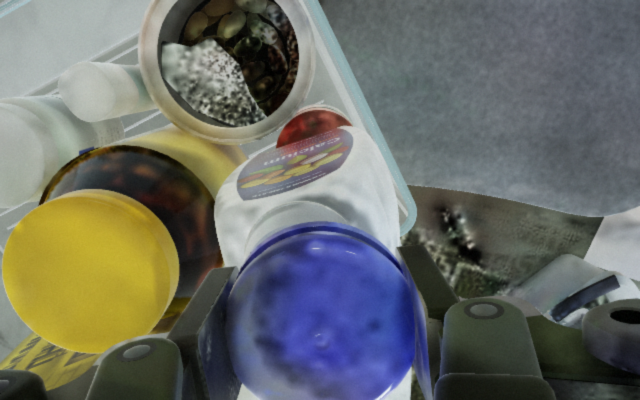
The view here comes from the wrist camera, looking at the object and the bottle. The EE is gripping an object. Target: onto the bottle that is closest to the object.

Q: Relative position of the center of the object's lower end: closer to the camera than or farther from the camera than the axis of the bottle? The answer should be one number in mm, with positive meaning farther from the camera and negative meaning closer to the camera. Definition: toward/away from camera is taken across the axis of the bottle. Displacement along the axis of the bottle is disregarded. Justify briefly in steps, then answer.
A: Leading end at (321, 306), bottle at (301, 278)
Gap along the axis ≈ 20.7 mm
Pushed straight on, it lands at (320, 272)
Its miss has a component of 7.4 px closer to the camera
Scale that way ≈ 3.55 px/mm
Offset = 7.4 / 3.55 = 2.1 mm
Answer: -2.1
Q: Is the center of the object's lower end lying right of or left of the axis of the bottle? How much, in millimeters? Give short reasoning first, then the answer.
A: Leading end at (321, 306), bottle at (301, 278)
Gap along the axis ≈ 20.7 mm
Pushed straight on, it lands at (320, 272)
Its miss has a component of 19.3 px right
Scale that way ≈ 3.78 px/mm
Offset = 19.3 / 3.78 = 5.1 mm
Answer: Right, 5.1 mm
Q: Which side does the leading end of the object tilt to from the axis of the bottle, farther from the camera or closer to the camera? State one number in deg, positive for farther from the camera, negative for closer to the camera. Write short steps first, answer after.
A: Leading end at (321, 306)
10 mm back along its center line: (321, 327)
If it were straight, that would be at (321, 327)
The difference has a component of 0.7 px farther from the camera
At about 4.45 px/mm, that's 0.7 / 4.45 = 0.2 mm
Its rear end leans asin(0.2 / 10) = 1° that way, so its leading end points closer to the camera
Answer: -1
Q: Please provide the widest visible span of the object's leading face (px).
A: 178 px
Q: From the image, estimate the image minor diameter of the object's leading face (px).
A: 163 px
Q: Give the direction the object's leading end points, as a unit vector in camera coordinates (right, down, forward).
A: [0.00, -0.25, 0.97]
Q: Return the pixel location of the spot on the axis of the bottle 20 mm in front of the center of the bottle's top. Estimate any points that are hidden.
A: (298, 312)
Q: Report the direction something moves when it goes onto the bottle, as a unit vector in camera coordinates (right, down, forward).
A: [0.00, -0.23, 0.97]
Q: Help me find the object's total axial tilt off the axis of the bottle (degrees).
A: 1°
